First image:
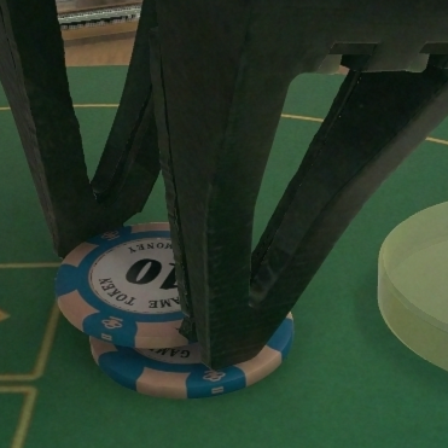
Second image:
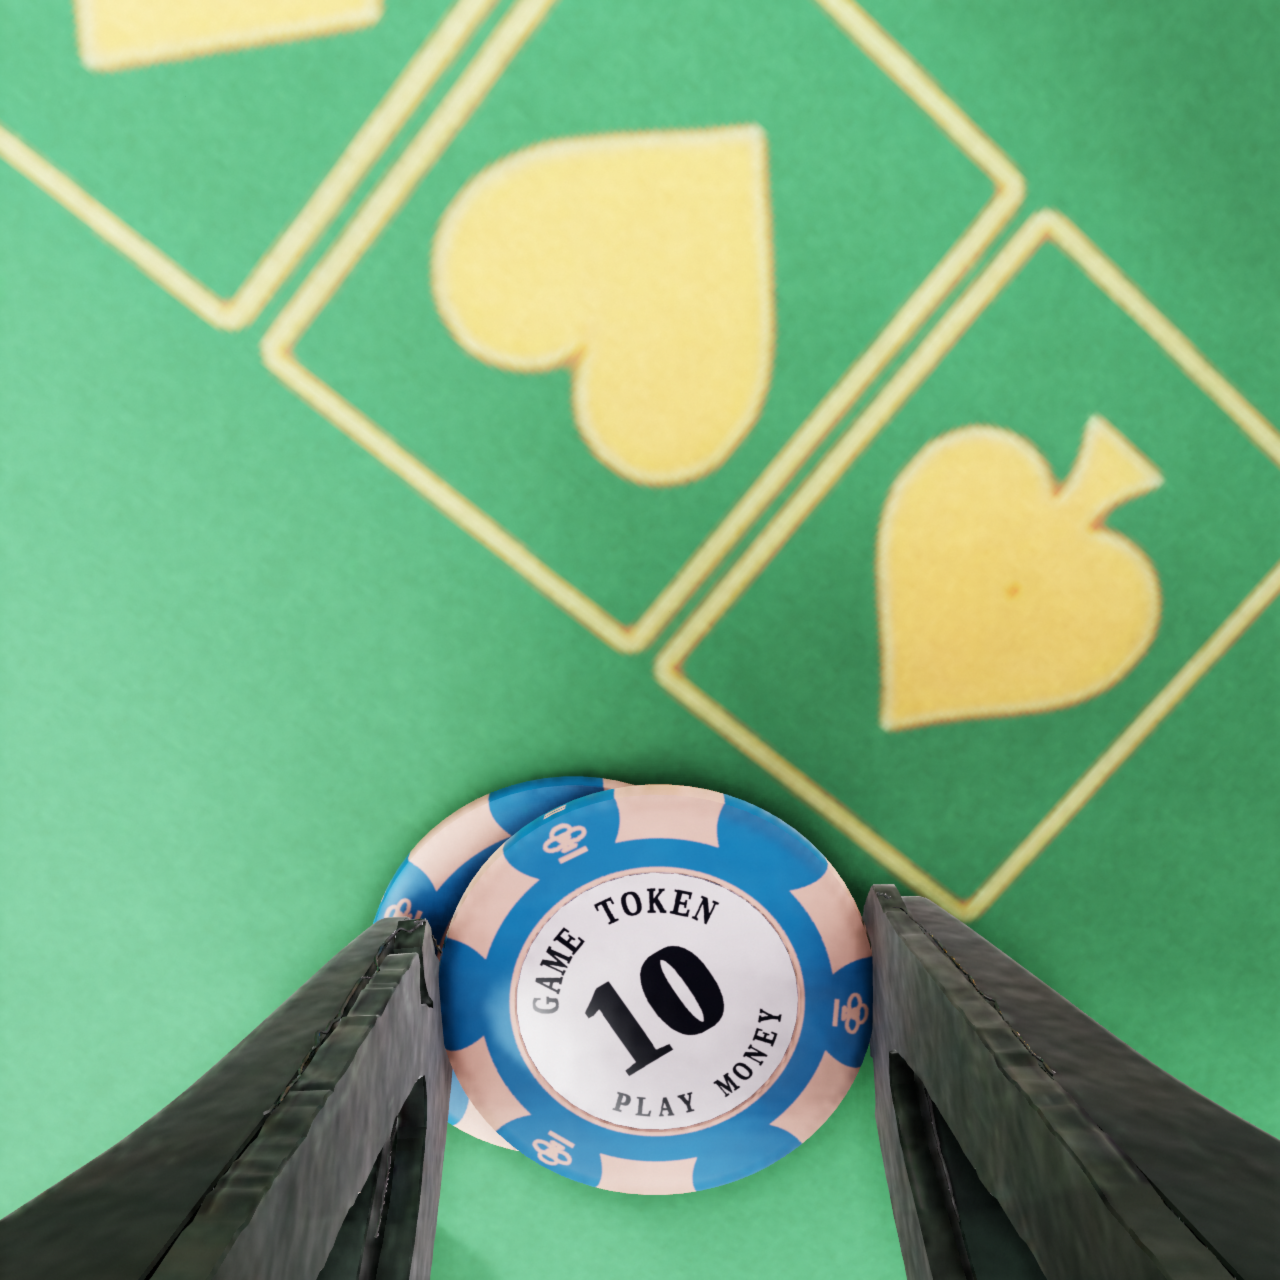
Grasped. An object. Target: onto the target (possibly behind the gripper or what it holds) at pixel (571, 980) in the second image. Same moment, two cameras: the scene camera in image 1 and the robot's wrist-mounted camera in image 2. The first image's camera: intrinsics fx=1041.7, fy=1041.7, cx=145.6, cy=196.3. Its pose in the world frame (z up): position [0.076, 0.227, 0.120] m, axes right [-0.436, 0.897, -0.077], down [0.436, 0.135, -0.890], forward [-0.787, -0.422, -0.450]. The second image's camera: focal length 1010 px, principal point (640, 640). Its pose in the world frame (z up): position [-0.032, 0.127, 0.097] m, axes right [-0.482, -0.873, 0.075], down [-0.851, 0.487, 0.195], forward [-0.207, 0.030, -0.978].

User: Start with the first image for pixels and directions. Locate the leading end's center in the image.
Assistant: (156, 287)
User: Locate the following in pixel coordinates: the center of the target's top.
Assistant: (190, 322)
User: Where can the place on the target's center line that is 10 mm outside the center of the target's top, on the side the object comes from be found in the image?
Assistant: (187, 278)
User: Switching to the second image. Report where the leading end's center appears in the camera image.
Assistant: (656, 985)
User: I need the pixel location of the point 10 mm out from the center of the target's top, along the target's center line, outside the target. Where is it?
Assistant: (572, 1040)
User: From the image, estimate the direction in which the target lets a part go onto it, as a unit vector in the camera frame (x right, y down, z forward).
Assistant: [-0.07, -0.20, 0.98]
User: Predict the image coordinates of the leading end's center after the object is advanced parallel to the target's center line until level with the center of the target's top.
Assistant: (651, 957)
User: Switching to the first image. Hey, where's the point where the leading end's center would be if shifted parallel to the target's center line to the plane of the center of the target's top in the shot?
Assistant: (158, 309)
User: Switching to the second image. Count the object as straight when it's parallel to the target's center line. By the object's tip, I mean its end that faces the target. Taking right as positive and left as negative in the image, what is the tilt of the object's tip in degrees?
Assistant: 4°
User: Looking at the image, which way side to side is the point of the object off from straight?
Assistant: Right
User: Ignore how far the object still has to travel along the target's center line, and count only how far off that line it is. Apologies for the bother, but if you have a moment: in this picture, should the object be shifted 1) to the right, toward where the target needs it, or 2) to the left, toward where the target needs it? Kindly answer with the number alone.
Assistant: 2
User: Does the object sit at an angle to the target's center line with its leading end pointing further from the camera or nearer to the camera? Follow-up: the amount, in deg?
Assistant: 0 degrees
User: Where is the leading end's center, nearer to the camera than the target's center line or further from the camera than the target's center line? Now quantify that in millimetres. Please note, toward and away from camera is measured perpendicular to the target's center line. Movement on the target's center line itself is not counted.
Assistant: Nearer, 1.5 mm
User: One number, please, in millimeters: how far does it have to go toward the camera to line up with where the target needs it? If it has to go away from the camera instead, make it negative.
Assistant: -1.5 mm
